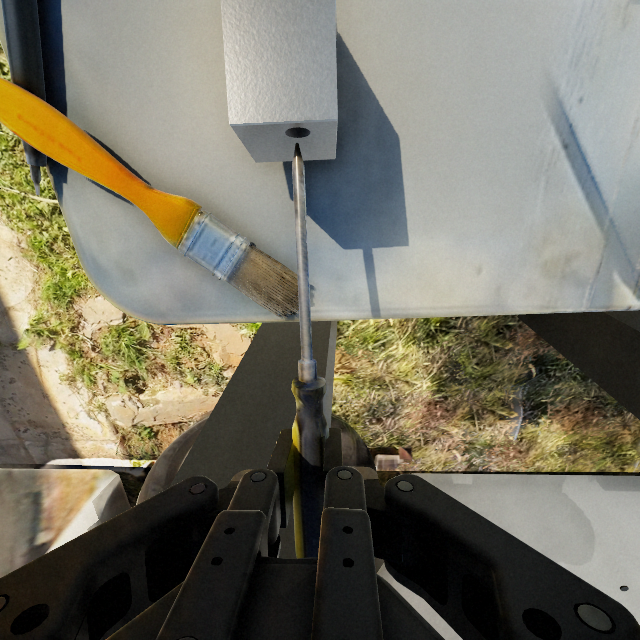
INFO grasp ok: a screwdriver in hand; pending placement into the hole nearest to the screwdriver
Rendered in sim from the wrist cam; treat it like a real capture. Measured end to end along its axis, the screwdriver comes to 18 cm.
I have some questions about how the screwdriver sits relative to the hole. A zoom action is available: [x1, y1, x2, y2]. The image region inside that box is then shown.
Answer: [210, 100, 340, 230]
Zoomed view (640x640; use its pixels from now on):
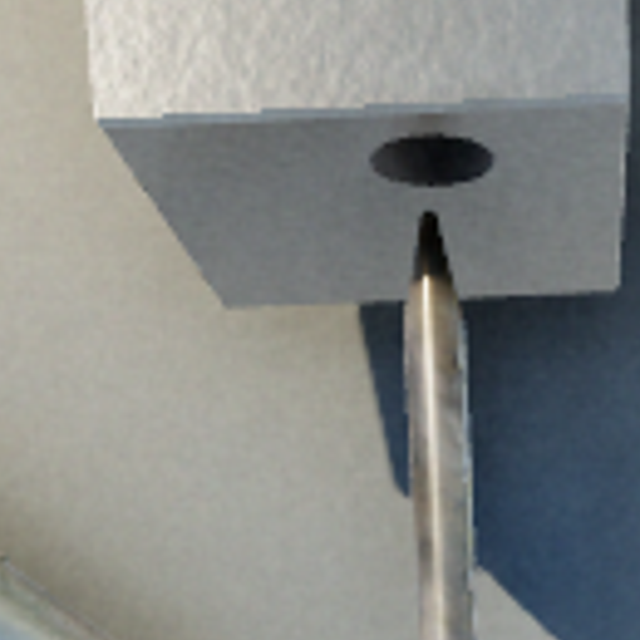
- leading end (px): (429, 213)
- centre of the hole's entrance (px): (432, 161)
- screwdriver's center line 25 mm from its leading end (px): (442, 553)
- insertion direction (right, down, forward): [-0.03, -0.99, -0.15]
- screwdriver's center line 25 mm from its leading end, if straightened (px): (443, 552)
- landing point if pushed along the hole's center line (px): (428, 191)
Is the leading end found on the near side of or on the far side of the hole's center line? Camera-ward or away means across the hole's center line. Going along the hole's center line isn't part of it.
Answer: far side
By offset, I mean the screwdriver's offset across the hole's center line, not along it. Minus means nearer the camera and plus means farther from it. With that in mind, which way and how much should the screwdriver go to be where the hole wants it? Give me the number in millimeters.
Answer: -5.6 mm
